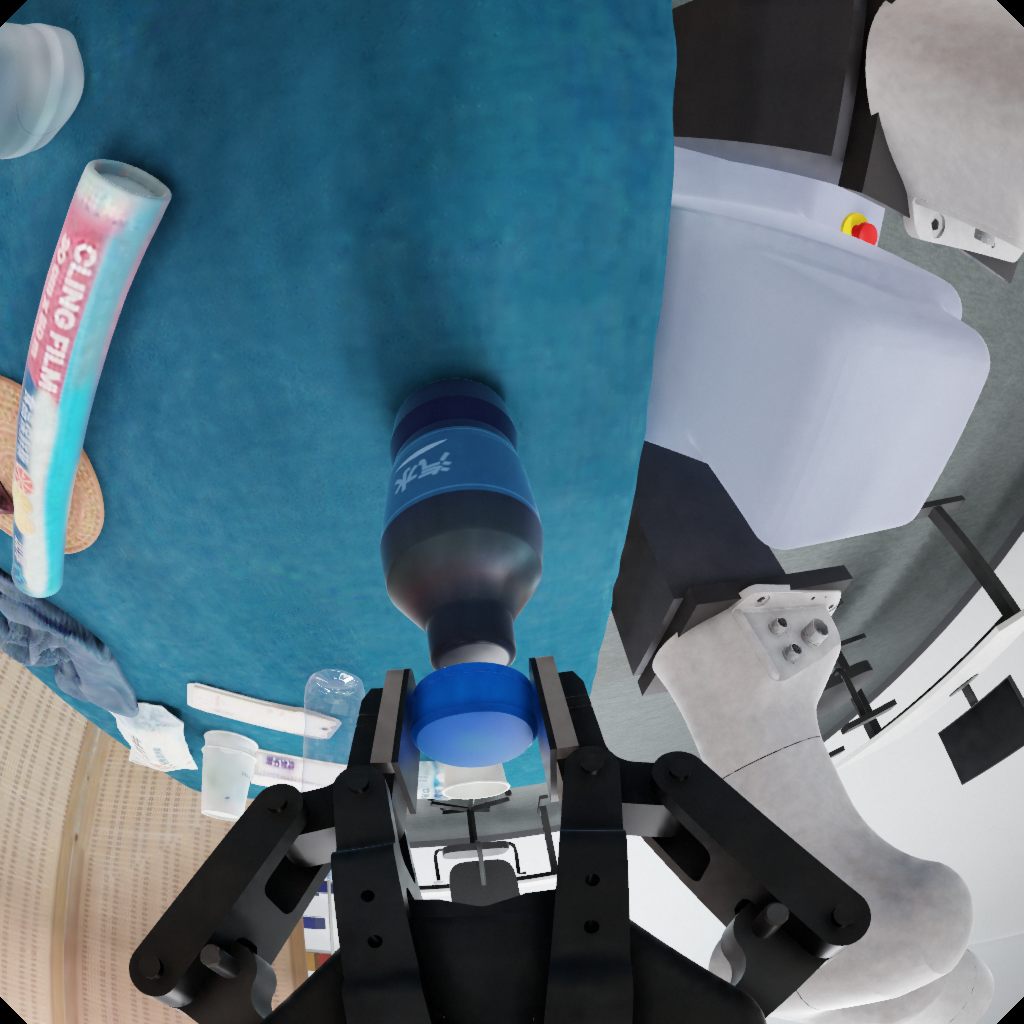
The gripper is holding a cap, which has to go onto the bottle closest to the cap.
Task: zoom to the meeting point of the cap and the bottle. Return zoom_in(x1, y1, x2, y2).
zoom_in(380, 560, 630, 810)
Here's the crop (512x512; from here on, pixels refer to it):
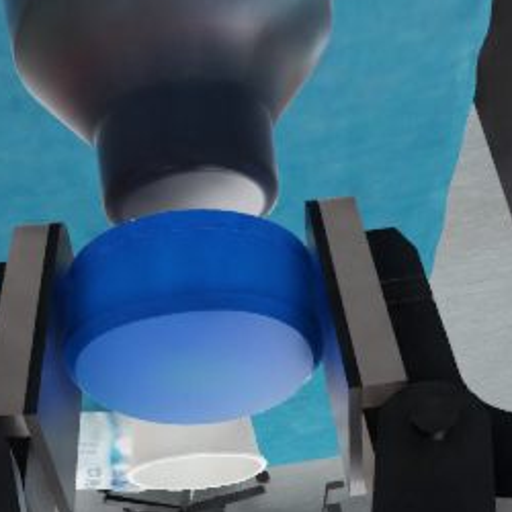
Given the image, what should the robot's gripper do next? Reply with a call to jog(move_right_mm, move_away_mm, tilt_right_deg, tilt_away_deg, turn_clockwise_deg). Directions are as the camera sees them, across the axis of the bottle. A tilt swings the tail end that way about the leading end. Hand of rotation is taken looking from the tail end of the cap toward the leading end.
jog(1.5, 8.6, 2, 11, 0)
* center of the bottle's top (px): (192, 210)
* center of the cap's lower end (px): (190, 283)
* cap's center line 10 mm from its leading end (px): (195, 341)
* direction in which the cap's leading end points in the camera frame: [-0.11, -0.52, 0.85]
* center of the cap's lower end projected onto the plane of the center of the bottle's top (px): (179, 182)
